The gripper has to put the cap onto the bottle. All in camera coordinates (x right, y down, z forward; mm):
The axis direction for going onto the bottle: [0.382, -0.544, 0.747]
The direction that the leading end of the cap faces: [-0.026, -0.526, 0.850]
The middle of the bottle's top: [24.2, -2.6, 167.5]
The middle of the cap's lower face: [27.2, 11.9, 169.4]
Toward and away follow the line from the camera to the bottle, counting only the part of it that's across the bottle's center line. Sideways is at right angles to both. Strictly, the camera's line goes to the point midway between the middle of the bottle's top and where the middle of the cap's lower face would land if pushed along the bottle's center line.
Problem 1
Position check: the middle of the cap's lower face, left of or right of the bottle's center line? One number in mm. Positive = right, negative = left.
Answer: 8.5
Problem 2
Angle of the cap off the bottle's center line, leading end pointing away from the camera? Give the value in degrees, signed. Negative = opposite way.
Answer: 11
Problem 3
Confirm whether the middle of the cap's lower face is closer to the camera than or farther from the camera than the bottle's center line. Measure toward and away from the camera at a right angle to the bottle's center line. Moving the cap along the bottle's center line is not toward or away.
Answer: Farther
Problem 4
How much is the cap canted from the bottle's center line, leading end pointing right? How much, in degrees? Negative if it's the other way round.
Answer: -22
